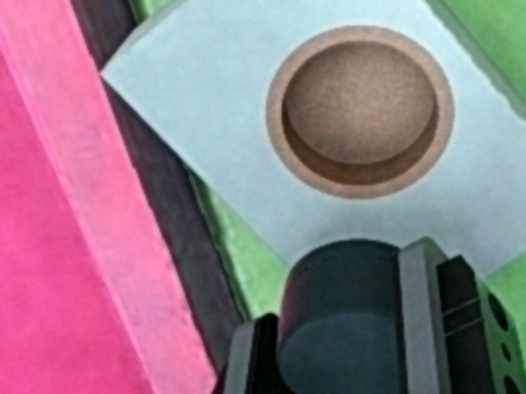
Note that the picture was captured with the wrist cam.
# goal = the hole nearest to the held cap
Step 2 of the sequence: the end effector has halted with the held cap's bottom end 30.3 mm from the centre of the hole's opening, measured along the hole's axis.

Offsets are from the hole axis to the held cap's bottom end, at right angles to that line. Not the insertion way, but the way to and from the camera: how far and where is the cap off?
23.6 mm too far from the camera
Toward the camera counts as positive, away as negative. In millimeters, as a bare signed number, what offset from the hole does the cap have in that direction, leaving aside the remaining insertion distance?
-23.6
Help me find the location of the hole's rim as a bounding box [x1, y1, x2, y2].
[281, 40, 438, 185]
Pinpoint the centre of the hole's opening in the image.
(360, 115)
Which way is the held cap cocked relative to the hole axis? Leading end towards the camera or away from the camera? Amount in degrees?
14 degrees towards
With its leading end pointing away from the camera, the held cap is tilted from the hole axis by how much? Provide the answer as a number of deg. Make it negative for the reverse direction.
-14
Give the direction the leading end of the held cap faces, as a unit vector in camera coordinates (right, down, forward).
[0.01, -0.51, 0.86]
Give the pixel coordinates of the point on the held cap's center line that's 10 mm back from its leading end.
(358, 332)
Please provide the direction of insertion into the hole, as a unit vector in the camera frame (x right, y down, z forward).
[-0.01, -0.29, 0.96]
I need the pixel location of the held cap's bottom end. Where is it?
(358, 289)
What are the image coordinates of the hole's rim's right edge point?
(439, 114)
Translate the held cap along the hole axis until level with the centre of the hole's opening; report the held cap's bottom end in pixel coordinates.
(358, 209)
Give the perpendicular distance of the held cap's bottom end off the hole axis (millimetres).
23.6
